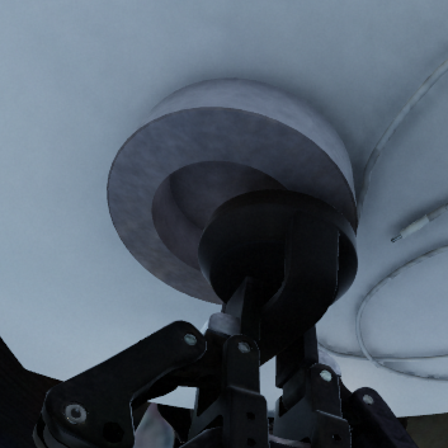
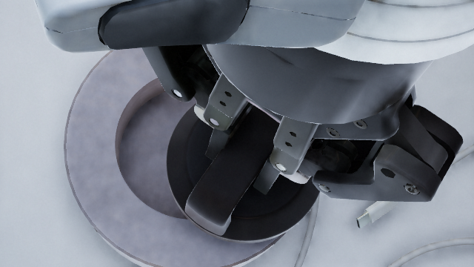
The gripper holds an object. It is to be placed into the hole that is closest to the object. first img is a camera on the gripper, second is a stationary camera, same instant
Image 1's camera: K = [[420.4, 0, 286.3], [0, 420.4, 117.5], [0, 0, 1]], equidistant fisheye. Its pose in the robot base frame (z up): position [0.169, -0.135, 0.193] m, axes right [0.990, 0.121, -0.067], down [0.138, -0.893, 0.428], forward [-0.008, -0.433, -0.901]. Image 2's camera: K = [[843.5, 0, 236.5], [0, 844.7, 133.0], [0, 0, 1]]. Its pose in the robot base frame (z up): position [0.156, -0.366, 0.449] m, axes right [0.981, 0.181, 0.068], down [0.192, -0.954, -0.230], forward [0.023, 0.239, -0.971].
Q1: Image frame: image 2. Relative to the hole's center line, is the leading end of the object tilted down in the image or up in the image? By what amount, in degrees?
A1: 0.8 degrees up
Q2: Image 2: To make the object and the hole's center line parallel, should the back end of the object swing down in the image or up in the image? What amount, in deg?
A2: 0.8 degrees up
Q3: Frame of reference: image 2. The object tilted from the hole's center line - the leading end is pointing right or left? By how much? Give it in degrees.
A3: 0.6 degrees right
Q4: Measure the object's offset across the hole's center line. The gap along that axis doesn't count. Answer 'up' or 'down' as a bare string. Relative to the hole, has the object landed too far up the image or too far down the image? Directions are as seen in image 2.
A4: down
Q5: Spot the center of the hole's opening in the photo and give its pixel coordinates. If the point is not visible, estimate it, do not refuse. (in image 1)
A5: (226, 226)
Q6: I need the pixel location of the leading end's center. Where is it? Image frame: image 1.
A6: (279, 249)
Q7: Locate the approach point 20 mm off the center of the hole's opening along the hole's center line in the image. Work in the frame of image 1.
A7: (218, 254)
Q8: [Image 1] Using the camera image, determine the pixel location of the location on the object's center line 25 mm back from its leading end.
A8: (274, 286)
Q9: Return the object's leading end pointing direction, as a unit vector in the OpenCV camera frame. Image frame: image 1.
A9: [0.08, -0.44, 0.89]
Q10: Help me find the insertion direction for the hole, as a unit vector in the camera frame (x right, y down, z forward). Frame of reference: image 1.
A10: [0.07, -0.43, 0.90]
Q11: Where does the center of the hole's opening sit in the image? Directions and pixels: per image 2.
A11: (193, 142)
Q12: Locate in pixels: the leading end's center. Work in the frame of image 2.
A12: (244, 166)
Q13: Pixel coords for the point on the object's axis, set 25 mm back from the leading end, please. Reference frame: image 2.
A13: (248, 156)
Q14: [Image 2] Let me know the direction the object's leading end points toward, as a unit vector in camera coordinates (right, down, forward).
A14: [-0.06, 0.22, 0.97]
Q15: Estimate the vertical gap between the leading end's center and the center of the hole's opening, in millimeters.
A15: 2.9
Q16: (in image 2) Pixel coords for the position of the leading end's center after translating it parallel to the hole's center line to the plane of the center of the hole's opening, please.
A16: (244, 167)
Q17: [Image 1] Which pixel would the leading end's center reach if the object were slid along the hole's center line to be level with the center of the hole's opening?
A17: (279, 245)
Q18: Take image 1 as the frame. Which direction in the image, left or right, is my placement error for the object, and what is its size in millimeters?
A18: Right, 27.9 mm
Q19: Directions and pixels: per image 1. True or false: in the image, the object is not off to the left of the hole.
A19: True
